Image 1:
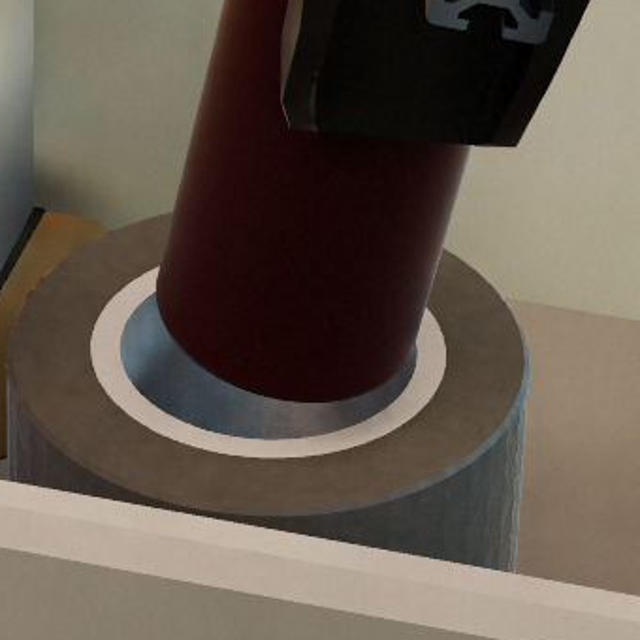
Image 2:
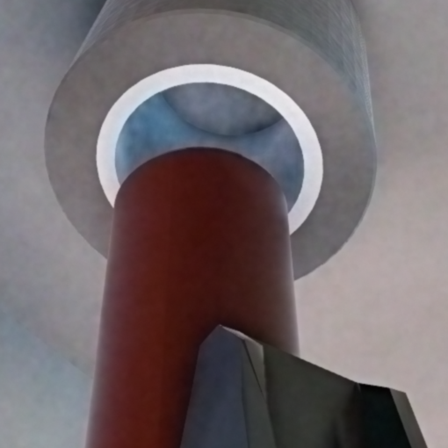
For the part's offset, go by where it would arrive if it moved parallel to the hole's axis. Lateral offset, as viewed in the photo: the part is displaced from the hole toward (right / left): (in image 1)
Right
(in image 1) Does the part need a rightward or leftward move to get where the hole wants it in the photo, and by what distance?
Leftward, 2 mm
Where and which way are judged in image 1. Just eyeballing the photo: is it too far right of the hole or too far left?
It's too far right.
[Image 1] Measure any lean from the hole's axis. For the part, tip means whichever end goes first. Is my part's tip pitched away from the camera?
Yes.
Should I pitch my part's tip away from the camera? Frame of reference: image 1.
No.
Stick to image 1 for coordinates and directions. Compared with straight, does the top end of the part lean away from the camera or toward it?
toward
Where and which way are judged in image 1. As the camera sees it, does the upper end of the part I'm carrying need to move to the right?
No
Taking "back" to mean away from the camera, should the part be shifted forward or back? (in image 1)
back
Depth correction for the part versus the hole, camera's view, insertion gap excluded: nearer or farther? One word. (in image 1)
farther
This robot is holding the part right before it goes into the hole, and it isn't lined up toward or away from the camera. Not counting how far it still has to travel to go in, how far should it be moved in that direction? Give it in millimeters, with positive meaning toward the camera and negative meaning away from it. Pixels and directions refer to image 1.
-4 mm
